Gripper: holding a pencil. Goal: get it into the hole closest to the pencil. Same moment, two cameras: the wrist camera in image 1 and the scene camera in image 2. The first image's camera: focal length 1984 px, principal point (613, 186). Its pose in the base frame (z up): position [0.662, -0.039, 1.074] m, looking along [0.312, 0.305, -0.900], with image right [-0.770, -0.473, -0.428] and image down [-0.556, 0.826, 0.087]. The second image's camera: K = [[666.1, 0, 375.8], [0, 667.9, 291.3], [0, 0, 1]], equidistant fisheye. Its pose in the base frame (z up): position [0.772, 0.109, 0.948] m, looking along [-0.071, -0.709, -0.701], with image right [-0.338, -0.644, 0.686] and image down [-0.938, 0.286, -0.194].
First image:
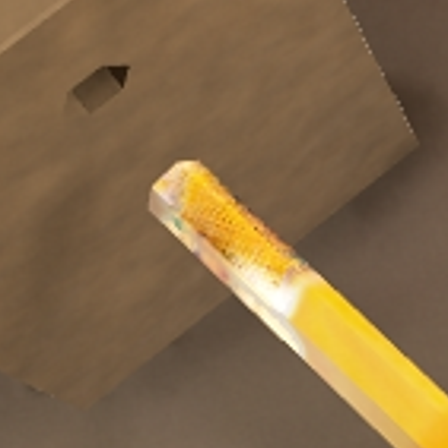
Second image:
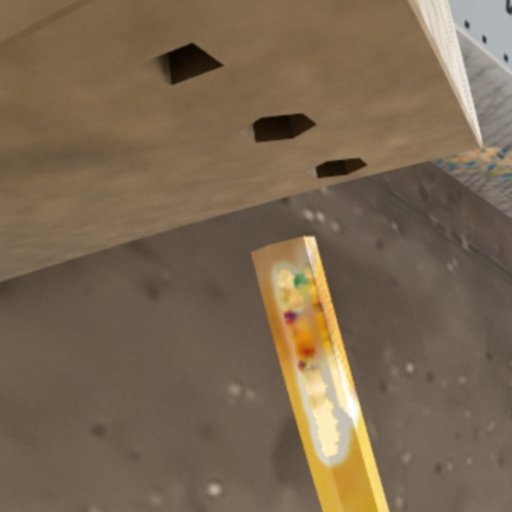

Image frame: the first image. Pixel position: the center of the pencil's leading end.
(172, 184)
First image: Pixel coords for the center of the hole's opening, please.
(95, 90)
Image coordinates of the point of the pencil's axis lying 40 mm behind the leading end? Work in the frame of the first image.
(407, 409)
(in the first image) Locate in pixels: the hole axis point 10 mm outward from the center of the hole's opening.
(144, 151)
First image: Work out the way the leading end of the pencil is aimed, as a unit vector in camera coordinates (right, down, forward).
[-0.72, -0.64, 0.26]
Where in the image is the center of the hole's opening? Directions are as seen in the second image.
(278, 128)
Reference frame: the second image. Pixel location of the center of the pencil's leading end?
(282, 244)
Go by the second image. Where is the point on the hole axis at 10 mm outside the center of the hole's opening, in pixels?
(289, 203)
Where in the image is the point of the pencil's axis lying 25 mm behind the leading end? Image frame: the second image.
(335, 440)
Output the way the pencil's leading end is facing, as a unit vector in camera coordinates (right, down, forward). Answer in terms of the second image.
[-0.26, -0.97, 0.00]
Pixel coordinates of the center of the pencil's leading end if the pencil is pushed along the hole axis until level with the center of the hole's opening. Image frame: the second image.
(265, 132)
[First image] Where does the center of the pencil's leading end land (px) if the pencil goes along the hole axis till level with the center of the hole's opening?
(100, 94)
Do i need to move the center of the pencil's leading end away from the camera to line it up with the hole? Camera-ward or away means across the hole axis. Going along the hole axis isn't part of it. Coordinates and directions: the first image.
No
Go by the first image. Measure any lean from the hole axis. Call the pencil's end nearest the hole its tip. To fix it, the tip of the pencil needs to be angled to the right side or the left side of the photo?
It needs to be angled to the right side.
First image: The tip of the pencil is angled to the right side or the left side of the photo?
It is angled to the left side.
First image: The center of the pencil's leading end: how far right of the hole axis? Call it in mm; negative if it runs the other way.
0.1
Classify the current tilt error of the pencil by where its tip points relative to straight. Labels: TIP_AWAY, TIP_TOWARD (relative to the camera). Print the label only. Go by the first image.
TIP_AWAY
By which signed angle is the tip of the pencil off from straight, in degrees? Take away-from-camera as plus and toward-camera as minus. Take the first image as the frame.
+3°
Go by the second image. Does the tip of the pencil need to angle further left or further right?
Further right
